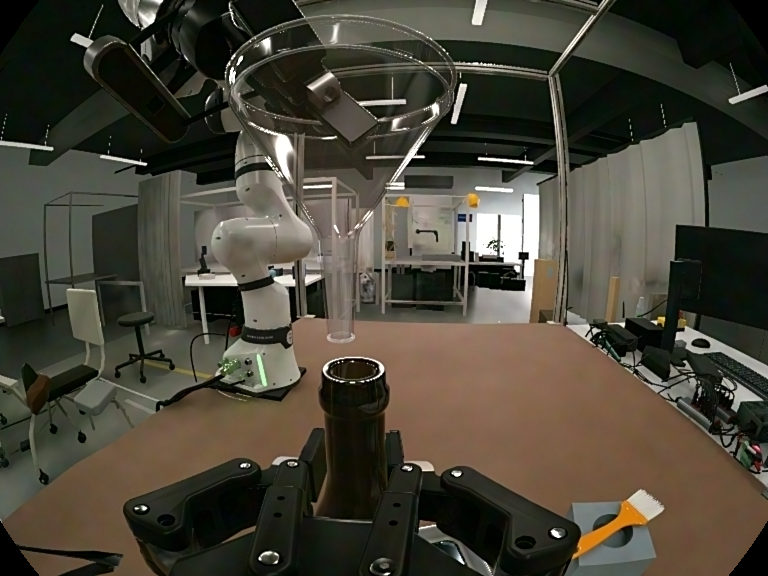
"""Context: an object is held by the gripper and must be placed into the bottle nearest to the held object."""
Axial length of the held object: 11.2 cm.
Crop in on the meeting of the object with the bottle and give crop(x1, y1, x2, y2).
crop(260, 250, 440, 430)
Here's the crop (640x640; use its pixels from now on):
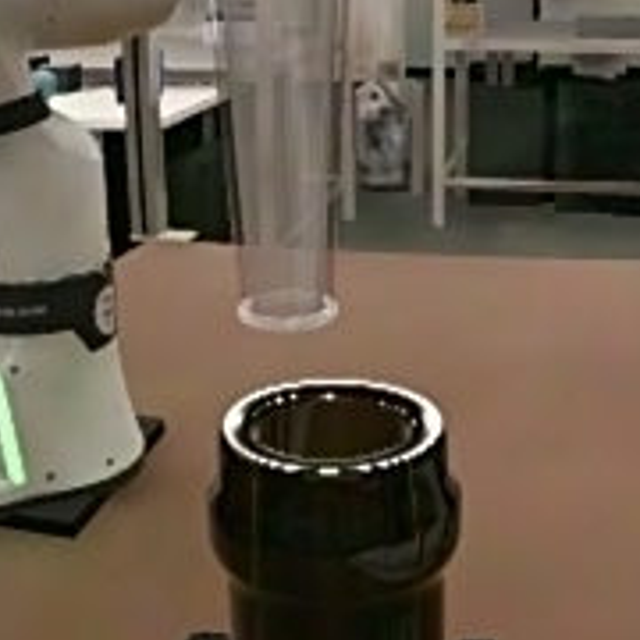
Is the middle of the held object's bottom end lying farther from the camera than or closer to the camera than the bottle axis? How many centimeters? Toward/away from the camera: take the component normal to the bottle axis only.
0.02 cm closer
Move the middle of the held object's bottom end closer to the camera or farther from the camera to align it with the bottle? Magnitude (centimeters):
0.02 cm farther
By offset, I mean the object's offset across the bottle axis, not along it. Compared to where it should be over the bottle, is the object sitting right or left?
left
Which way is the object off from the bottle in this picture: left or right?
left
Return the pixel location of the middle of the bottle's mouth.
(331, 422)
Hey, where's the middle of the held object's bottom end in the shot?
(288, 316)
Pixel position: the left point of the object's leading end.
(237, 318)
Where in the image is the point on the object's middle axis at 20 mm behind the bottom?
(282, 154)
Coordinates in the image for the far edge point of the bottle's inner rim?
(329, 392)
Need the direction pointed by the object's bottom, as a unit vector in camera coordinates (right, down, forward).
[0.00, 0.99, 0.17]
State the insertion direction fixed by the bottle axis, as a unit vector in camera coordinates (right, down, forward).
[0.00, 0.99, 0.16]
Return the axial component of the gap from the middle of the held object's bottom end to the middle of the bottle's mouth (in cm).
1.43
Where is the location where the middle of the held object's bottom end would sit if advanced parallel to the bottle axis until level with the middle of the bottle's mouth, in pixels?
(292, 424)
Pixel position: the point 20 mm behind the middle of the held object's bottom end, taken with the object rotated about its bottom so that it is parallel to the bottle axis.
(283, 154)
